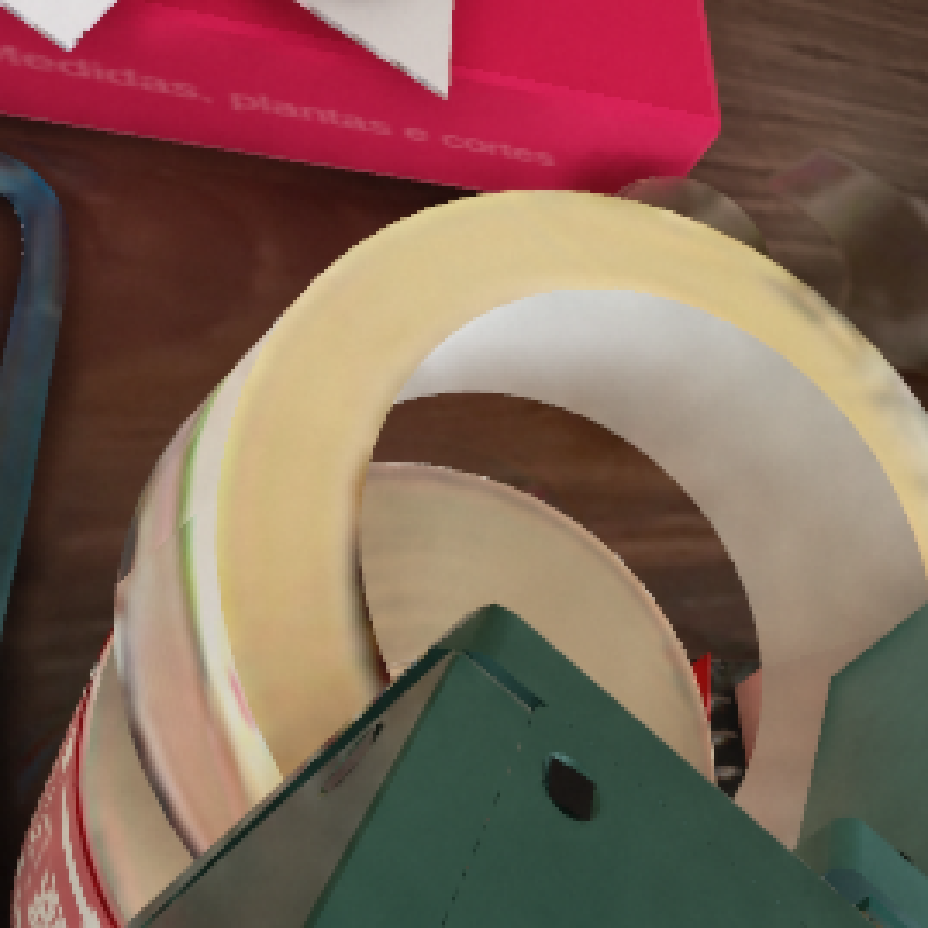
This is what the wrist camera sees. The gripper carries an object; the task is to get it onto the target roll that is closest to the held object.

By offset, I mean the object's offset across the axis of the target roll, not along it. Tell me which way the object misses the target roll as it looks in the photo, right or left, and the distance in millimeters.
Right, 7.7 millimeters
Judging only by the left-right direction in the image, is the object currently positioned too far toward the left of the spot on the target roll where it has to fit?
No
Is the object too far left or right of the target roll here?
right
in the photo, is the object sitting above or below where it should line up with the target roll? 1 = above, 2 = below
1
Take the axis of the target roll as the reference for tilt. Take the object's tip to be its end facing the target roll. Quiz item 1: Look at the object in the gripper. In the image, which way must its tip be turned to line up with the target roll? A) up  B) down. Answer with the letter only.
B
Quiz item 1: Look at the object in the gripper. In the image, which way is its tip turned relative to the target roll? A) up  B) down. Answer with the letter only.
A
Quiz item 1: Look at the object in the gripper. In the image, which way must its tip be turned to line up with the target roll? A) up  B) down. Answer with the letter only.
B
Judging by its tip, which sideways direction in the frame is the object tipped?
Left
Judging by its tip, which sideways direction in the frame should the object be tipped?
Right
